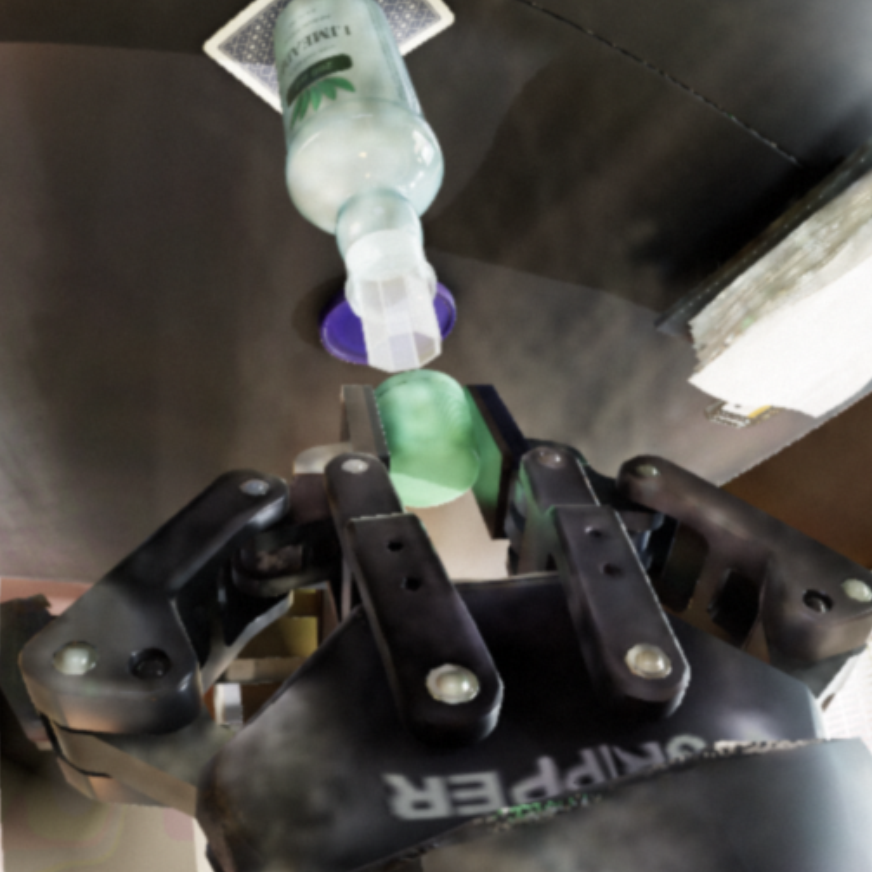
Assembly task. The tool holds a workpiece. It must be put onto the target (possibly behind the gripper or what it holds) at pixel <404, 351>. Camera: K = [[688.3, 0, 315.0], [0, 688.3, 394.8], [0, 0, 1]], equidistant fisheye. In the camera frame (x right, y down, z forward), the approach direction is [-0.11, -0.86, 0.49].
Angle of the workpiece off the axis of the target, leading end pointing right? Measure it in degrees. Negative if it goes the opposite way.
0
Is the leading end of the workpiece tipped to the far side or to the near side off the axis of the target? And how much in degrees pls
18° to the far side
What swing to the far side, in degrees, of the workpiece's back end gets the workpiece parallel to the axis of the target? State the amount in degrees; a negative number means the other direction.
18
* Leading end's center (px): (415, 406)
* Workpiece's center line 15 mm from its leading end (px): (424, 451)
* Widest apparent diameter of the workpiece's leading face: 99 px
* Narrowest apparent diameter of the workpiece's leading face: 70 px
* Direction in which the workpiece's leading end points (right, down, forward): [-0.03, -0.68, 0.73]
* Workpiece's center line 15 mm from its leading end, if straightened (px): (426, 461)
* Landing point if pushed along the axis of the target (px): (405, 355)
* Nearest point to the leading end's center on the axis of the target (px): (415, 403)
